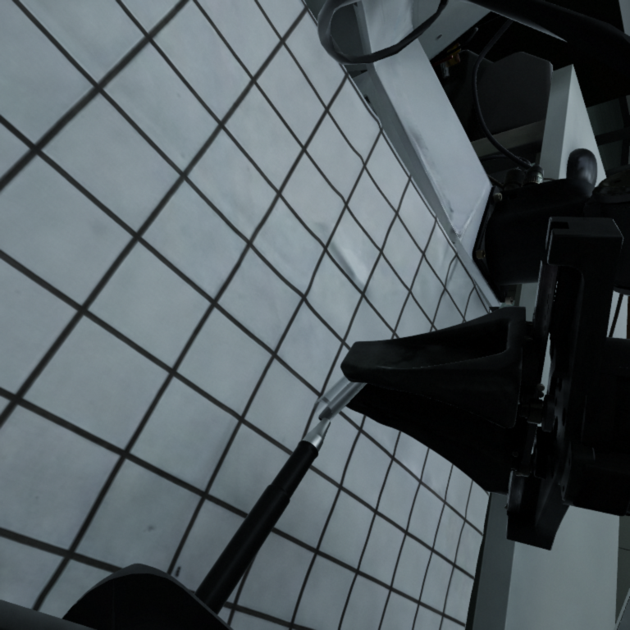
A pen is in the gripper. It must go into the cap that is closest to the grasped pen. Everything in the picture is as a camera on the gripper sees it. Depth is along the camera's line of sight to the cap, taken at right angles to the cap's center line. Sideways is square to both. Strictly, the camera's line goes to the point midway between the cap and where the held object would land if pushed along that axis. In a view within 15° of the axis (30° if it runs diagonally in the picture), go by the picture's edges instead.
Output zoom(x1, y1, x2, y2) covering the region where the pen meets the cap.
zoom(270, 380, 370, 480)
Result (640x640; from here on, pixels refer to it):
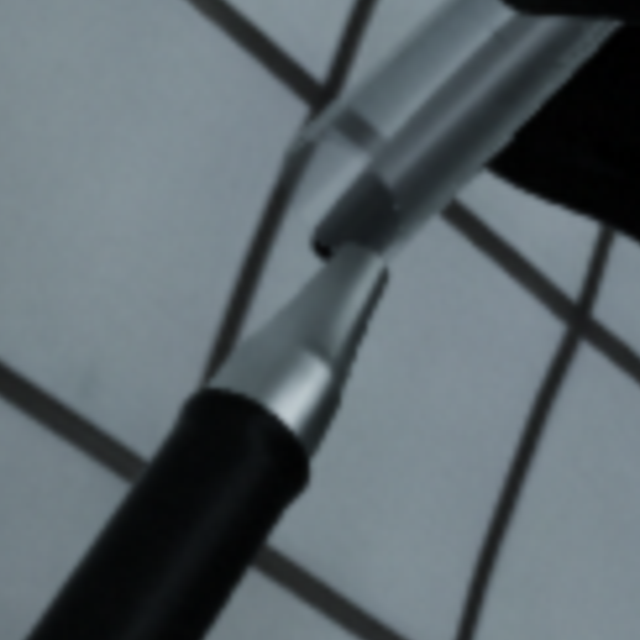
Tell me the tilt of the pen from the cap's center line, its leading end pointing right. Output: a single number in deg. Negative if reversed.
-9
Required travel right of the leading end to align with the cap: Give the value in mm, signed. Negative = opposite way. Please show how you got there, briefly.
Leading end at [365, 261], cap at [341, 201]
Gap along the axis ≈ 3.4 mm
Pushed straight in, it lands at [396, 230]
Its miss has a component of 59.3 px right
Scale that way ≈ 15.9 px/mm
Offset = 59.3 / 15.9 = 3.7 mm
Final answer: -3.7
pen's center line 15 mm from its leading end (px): [250, 436]
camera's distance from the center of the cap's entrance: 19.2 cm
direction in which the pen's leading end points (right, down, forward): [0.47, -0.52, 0.71]
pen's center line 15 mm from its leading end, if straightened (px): [221, 410]
